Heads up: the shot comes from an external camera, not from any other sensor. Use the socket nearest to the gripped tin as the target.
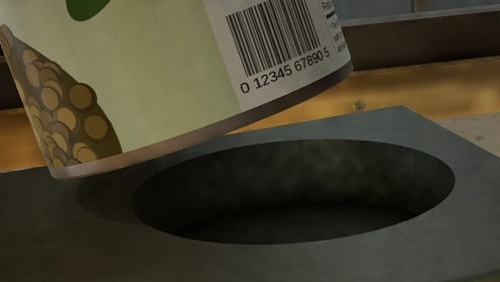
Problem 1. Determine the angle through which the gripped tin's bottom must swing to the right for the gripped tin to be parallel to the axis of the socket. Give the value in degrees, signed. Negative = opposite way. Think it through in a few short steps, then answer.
Bottom at [203, 121]
20 mm back along its center line: [174, 40]
If it were straight, that would be at [195, 38]
The difference has a component of 21.8 px to the left
At about 4.34 px/mm, that's 21.8 / 4.34 = 5.0 mm
Its rear end leans asin(5.0 / 20) = 14° that way, so its bottom points to the right
Answer: -14

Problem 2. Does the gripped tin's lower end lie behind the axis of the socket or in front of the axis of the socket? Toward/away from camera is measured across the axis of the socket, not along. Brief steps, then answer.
Bottom at [203, 121], socket at [292, 186]
Gap along the axis ≈ 15.3 mm
Pushed straight in, it lands at [209, 183]
Its miss has a component of 9.7 px away from the viewer
Scale that way ≈ 1.32 px/mm
Offset = 9.7 / 1.32 = 7.3 mm
Answer: behind

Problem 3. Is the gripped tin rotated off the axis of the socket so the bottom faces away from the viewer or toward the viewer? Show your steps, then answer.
If it were straight, the gripped tin would be seen about 75° from end-on
It's seen about 84° from end-on
Its rear end leans 84 - 75 = 9° away from the viewer, so its bottom points toward the viewer
Answer: toward

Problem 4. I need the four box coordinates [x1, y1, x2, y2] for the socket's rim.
[130, 139, 454, 244]

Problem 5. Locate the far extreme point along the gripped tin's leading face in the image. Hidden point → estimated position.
[211, 102]

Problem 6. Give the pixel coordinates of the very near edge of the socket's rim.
[302, 242]

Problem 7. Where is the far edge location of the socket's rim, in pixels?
[284, 140]

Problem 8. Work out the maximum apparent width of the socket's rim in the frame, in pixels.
324

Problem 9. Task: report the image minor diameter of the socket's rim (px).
102

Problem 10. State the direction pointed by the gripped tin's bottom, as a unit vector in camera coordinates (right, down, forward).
[0.32, 0.93, 0.17]
